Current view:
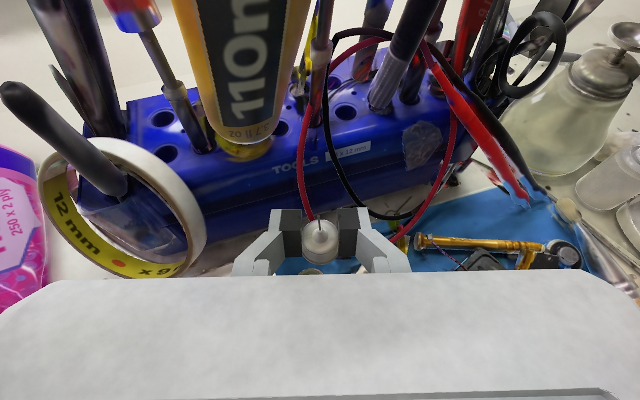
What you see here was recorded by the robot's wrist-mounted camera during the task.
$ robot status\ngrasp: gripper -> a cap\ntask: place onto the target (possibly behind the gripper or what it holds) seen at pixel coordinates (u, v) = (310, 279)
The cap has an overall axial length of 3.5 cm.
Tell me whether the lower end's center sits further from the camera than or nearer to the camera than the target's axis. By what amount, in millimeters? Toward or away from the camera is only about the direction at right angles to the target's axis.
Further, 8.1 mm
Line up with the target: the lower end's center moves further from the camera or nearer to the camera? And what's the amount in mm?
Nearer, 8.1 mm
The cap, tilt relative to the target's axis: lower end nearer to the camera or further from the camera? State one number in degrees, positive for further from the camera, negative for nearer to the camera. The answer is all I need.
0.3
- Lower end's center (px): [320, 245]
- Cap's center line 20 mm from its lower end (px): [320, 229]
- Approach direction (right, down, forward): [0.00, 0.49, 0.87]
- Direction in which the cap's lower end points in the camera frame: [0.00, 0.49, 0.87]
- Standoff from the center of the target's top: 32.1 mm
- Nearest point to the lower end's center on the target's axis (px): [308, 262]
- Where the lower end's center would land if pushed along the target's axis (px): [320, 265]
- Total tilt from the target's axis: 0.3 deg
